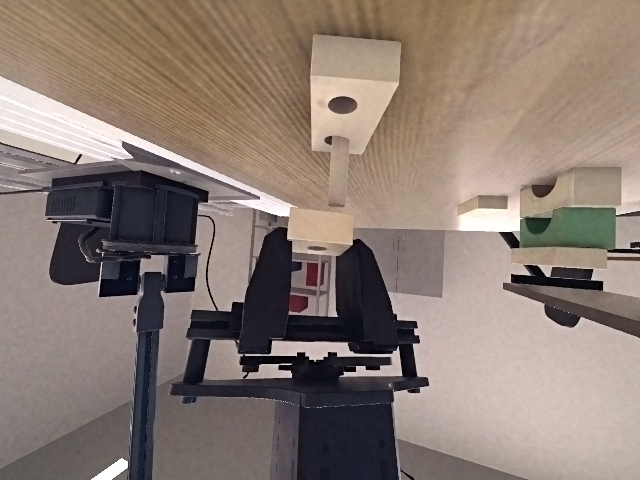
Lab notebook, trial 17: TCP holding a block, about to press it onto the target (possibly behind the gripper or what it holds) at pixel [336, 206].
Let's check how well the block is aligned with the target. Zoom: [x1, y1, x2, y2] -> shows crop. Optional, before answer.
[270, 170, 370, 270]
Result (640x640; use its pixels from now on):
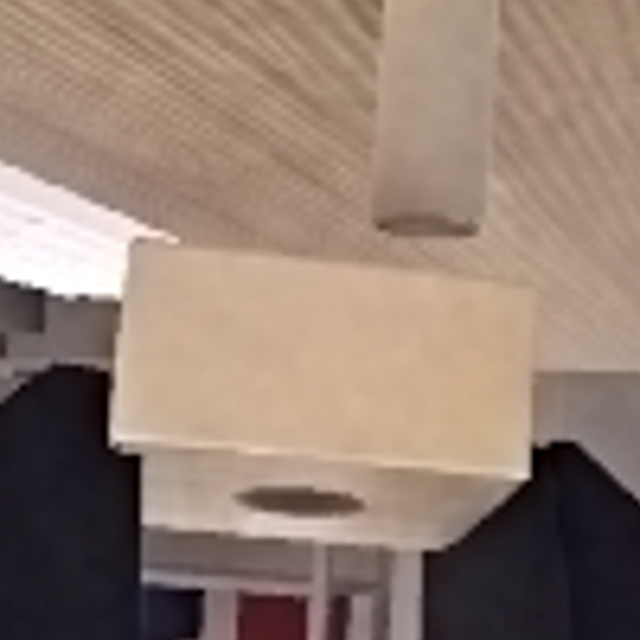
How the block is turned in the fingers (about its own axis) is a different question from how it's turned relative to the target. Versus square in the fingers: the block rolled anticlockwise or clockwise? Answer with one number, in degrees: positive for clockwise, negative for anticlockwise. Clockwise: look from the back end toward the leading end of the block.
-10
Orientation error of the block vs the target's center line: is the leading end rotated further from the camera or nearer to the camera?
further
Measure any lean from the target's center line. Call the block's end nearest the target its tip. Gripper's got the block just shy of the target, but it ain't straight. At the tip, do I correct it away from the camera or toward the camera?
Toward
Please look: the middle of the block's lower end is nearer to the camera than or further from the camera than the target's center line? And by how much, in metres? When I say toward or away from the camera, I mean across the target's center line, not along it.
Hard to tell from this view: probably between 0.0040 m nearer and 0.0080 m further. I'd look again from closer, or from another side.
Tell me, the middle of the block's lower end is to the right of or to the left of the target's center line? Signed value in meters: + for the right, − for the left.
-0.0089
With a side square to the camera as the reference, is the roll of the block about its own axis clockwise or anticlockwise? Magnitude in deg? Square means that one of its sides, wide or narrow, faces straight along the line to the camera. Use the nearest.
6 degrees clockwise
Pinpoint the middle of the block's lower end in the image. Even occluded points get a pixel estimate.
(310, 321)
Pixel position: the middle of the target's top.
(427, 230)
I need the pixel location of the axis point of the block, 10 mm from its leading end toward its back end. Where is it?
(302, 441)
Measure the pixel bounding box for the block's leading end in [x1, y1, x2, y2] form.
[120, 231, 542, 390]
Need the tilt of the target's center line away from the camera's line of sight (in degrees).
79
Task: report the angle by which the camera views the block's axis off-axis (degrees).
71
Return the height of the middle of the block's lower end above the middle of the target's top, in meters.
0.0076
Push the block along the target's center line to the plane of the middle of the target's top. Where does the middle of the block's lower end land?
(316, 228)
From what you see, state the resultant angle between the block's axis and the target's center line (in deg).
12
